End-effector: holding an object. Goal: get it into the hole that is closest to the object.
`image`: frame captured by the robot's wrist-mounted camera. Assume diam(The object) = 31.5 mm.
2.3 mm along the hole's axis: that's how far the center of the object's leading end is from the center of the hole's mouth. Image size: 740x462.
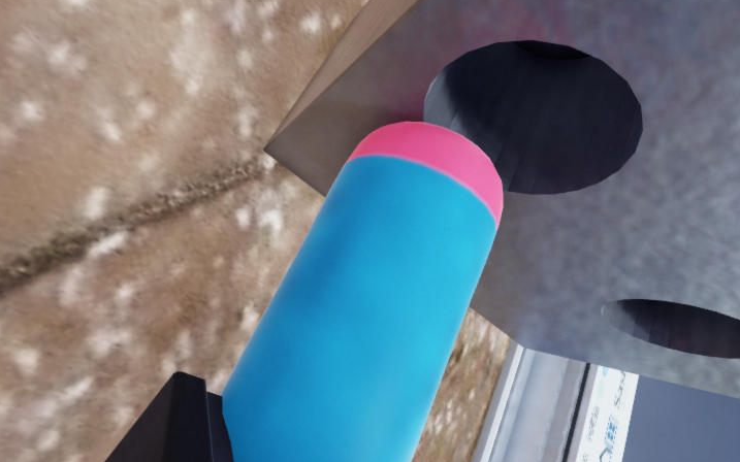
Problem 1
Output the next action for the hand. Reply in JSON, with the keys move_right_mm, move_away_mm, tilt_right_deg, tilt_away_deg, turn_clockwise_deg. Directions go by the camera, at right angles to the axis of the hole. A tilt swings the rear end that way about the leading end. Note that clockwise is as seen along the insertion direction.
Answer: {"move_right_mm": 11.3, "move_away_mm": -13.5, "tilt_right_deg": -1, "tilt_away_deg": -1, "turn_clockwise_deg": 0}

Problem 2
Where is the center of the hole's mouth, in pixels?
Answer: [516, 134]

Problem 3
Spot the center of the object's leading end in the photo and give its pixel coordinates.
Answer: [432, 166]

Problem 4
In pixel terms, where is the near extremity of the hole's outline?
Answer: [569, 46]

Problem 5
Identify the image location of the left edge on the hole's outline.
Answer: [424, 101]

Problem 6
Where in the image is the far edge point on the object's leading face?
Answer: [423, 197]

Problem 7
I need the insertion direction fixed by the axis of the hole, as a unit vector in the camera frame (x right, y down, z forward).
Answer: [0.44, -0.84, 0.31]

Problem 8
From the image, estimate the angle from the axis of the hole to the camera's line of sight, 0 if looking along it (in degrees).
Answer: 48°

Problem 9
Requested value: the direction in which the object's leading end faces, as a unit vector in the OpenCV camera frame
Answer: [0.42, -0.86, 0.30]

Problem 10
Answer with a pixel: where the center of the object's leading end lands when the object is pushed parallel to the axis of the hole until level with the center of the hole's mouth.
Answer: [436, 157]
